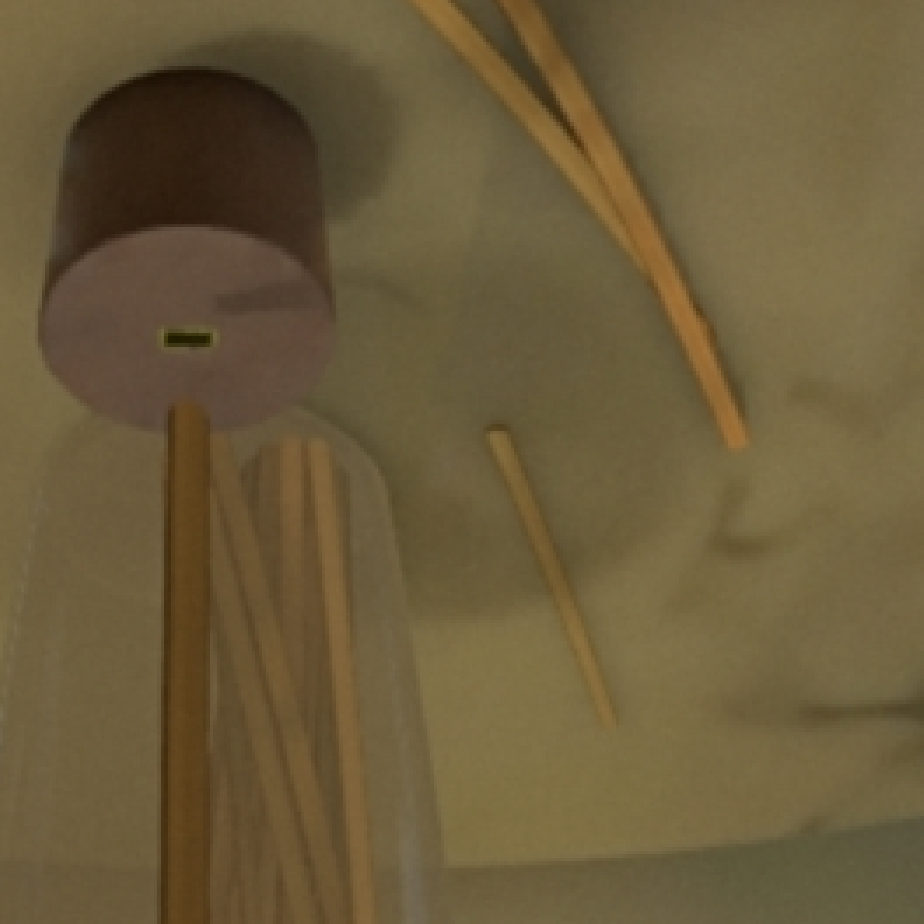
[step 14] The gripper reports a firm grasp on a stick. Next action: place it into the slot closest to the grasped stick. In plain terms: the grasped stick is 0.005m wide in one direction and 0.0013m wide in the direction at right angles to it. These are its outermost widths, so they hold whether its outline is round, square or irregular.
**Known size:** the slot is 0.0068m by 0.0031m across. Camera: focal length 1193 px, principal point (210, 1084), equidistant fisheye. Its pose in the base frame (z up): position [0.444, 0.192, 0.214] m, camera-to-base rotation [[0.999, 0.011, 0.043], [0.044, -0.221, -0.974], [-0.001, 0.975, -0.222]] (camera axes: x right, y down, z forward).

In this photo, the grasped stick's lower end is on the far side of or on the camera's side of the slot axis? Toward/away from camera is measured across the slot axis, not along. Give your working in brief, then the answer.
Leading end at (188, 404), slot at (187, 338)
Gap along the axis ≈ 17.3 mm
Pushed straight in, it lands at (189, 319)
Its miss has a component of 19.5 px towards the camera
Scale that way ≈ 5.24 px/mm
Offset = 19.5 / 5.24 = 3.7 mm
Final answer: Camera's side

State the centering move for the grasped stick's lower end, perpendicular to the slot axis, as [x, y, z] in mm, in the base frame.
[-0.2, -3.7, 0.0]

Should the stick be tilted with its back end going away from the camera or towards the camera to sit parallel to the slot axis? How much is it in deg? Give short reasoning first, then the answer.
If it were straight, the stick would be seen about 44° from end-on
It's seen about 50° from end-on
Its back end leans 50 - 44 = 6° away from the camera, so its leading end points towards the camera
Final answer: 6° towards

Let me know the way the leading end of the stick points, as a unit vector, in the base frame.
[0.00, 0.09, -1.00]

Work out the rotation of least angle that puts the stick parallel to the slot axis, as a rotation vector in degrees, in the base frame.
[-5, 0, 0]

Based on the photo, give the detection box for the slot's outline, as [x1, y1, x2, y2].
[162, 330, 213, 347]

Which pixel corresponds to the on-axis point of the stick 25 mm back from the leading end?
(186, 563)

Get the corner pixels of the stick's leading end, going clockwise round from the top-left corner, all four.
(172, 397), (207, 405), (204, 410), (169, 403)

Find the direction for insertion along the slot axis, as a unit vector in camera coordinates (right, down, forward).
[0.00, -0.98, 0.22]
